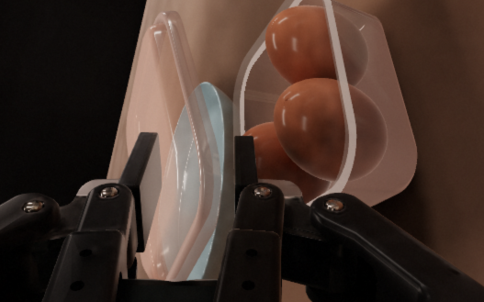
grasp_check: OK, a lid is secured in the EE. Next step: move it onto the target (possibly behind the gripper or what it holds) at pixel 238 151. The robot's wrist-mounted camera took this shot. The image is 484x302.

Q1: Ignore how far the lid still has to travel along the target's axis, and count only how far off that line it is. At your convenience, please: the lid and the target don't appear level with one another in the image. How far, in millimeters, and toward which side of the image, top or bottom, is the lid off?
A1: Toward the bottom, 3.1 mm
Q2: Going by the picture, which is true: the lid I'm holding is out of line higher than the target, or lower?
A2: lower
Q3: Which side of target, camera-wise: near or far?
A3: Far.
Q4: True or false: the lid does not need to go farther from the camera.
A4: True
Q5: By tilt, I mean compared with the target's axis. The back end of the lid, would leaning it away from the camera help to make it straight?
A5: Yes
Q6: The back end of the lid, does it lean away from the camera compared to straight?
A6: No
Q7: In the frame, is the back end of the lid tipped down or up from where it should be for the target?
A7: down
